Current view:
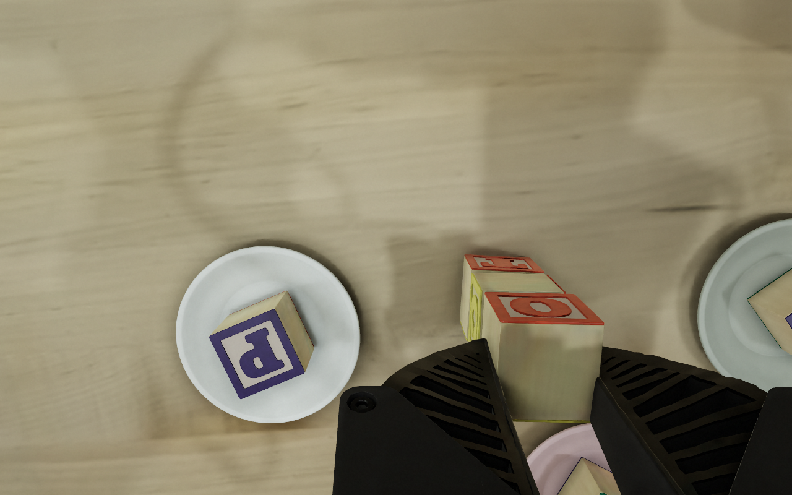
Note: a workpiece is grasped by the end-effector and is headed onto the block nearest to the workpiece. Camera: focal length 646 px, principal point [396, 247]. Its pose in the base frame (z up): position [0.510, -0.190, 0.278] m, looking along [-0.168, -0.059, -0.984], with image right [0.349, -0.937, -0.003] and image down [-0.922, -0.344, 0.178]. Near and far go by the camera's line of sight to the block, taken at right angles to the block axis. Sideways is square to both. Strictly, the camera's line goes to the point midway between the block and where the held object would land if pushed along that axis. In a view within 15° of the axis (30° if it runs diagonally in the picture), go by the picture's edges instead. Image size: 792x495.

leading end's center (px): [526, 337]
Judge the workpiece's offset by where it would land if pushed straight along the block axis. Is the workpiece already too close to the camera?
Yes
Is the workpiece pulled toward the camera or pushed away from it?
pulled
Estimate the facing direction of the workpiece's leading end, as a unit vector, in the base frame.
[0.02, 0.03, -1.00]
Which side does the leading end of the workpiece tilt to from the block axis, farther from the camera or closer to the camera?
closer
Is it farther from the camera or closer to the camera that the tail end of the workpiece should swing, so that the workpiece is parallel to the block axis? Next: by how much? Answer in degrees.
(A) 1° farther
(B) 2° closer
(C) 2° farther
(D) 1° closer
B
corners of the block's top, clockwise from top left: [481, 290], [566, 292], [560, 370], [477, 367]
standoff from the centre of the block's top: 19 mm
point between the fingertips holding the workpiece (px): [534, 342]
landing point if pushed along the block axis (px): [515, 320]
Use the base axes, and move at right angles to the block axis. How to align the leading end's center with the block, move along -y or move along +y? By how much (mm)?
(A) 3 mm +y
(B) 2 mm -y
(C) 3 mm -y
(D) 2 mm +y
C
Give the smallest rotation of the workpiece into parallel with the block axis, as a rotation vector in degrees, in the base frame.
[-2, 1, 0]
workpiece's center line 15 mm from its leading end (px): [537, 354]
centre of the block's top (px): [521, 330]
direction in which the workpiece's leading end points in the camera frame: [-0.02, -0.21, 0.98]
